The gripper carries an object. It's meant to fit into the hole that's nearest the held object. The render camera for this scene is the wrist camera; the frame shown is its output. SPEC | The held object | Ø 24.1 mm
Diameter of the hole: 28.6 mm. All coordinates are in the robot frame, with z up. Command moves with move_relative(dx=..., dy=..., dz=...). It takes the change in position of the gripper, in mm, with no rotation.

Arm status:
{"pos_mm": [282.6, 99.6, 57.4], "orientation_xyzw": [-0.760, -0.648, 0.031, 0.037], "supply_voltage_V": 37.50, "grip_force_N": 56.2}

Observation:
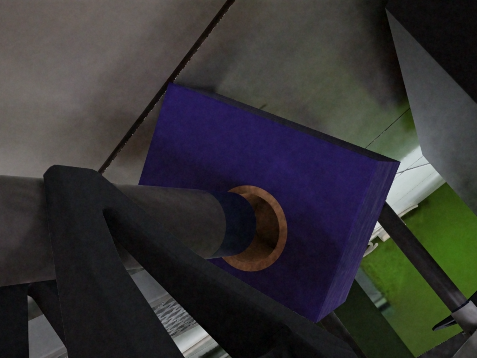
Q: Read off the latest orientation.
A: [-0.760, -0.648, 0.031, 0.037]
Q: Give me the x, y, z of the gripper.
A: [282.6, 99.6, 57.4]
